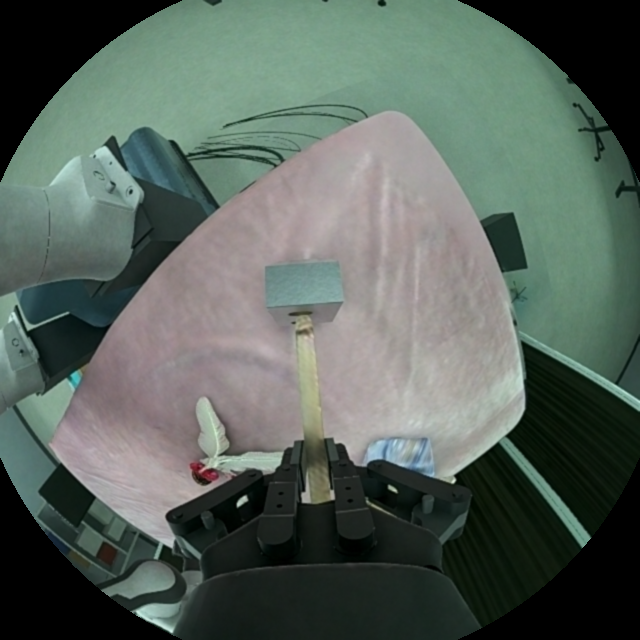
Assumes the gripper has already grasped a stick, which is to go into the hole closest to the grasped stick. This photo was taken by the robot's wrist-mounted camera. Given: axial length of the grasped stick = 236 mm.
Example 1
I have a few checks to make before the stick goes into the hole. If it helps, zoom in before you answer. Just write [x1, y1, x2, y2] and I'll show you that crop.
[250, 290, 350, 390]
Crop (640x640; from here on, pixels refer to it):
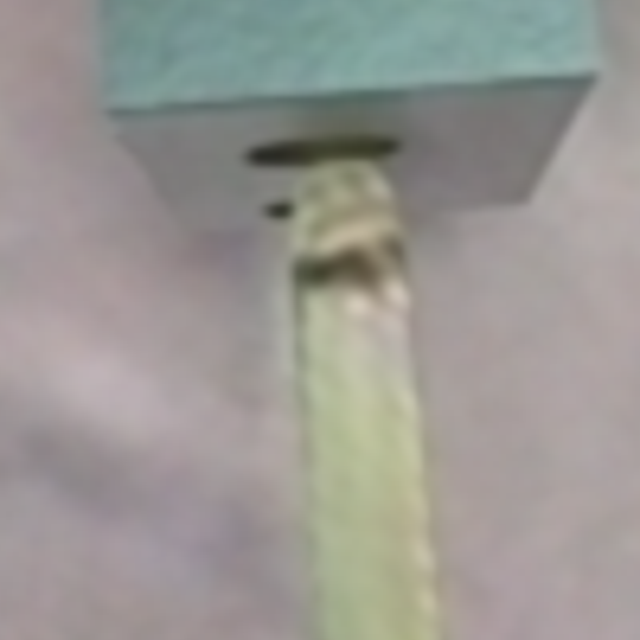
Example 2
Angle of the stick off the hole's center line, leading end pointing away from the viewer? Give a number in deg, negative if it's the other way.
11
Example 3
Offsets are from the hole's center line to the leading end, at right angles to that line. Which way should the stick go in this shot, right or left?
It should go left.
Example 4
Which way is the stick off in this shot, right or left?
It's off to the right.
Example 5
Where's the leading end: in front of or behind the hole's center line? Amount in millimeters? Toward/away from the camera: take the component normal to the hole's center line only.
Unclear from this view: somewhere between 11 mm in front and 5 mm behind. I'd look again from closer, or from another side.
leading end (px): (340, 169)
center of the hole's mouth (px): (321, 152)
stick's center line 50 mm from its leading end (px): (372, 555)
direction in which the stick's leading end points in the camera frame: [-0.10, -0.92, 0.38]
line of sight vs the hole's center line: 77°
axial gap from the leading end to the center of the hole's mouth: 3 mm
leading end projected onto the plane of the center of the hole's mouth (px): (339, 150)
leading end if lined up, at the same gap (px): (323, 171)
